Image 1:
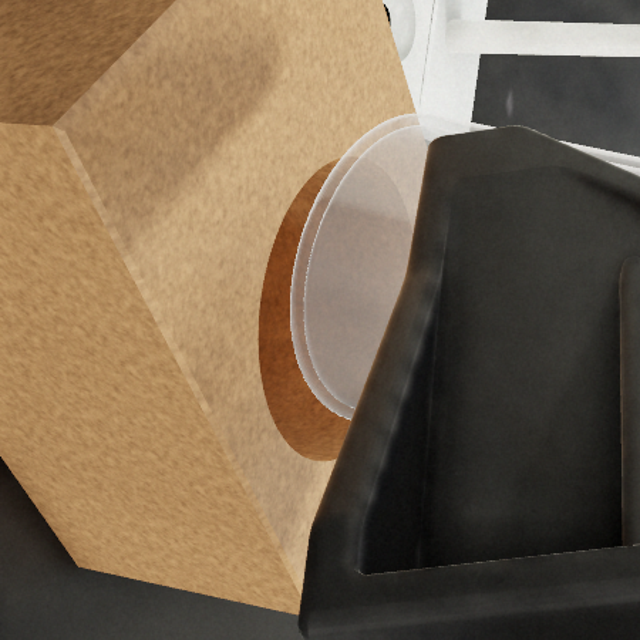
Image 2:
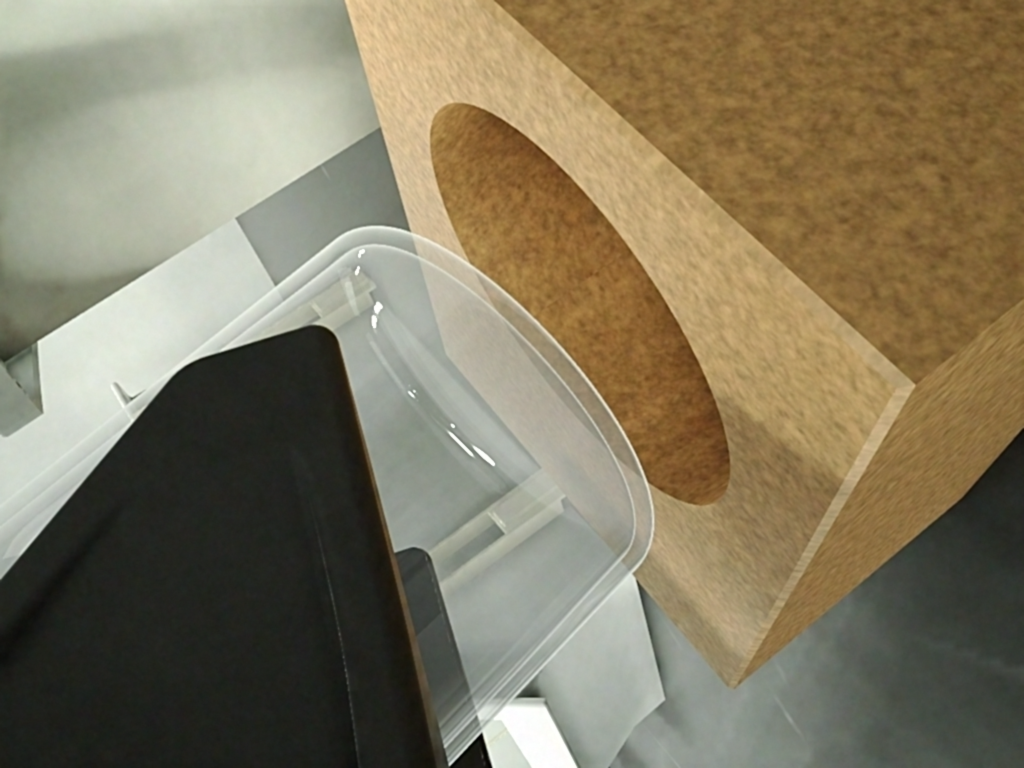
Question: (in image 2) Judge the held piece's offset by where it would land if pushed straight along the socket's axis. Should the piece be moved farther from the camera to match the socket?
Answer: No
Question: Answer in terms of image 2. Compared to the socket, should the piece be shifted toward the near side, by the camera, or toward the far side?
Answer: Toward the near side, 8.3 mm.
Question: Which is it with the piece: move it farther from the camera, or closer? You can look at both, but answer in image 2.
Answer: Move it closer to the camera, 8.3 mm.
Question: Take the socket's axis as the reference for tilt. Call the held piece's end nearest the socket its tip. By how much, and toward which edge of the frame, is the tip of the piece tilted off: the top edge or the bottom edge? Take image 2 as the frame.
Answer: 7° toward the top edge
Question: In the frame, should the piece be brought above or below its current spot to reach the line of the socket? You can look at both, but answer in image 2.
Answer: Above
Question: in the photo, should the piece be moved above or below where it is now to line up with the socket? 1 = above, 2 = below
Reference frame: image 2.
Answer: 1
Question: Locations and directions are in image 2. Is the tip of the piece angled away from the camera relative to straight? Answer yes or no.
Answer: yes
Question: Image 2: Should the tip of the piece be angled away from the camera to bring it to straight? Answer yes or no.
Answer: no
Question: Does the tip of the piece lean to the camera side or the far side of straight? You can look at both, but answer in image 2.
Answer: It leans to the far side, by 6°.
